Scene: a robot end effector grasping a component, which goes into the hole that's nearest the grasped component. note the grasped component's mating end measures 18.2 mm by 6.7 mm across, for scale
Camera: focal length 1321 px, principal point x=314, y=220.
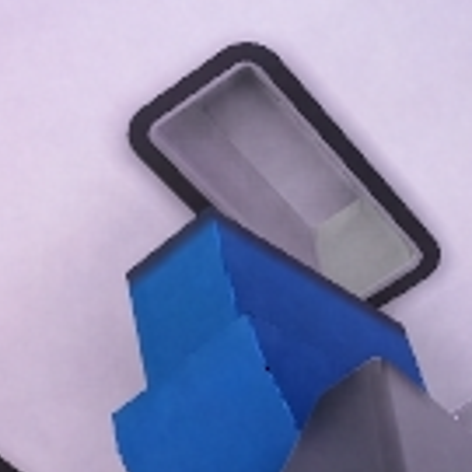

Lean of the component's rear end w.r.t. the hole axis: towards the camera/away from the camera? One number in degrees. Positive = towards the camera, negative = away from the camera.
-13
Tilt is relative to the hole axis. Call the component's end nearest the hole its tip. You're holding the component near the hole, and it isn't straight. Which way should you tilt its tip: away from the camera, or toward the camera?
away
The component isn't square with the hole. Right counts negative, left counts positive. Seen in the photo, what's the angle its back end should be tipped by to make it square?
5°
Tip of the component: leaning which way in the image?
Left
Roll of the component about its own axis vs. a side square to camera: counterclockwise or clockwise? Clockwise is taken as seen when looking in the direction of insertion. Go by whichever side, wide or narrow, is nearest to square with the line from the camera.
Counterclockwise
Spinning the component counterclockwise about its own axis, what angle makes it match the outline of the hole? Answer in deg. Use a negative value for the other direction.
-7
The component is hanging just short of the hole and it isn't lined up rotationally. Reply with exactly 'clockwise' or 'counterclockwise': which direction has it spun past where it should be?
counterclockwise
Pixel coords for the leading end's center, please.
x=272, y=301
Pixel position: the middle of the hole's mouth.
x=291, y=199
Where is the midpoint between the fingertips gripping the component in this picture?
x=323, y=463
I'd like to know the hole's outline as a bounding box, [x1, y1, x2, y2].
[152, 64, 418, 316]
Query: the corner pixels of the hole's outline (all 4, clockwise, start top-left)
x=152, y=132, x=247, y=64, x=418, y=259, x=330, y=316
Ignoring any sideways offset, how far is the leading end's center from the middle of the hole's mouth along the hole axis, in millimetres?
10 mm
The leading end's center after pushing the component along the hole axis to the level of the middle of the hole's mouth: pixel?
x=258, y=208
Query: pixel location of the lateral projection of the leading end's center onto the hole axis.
x=309, y=290
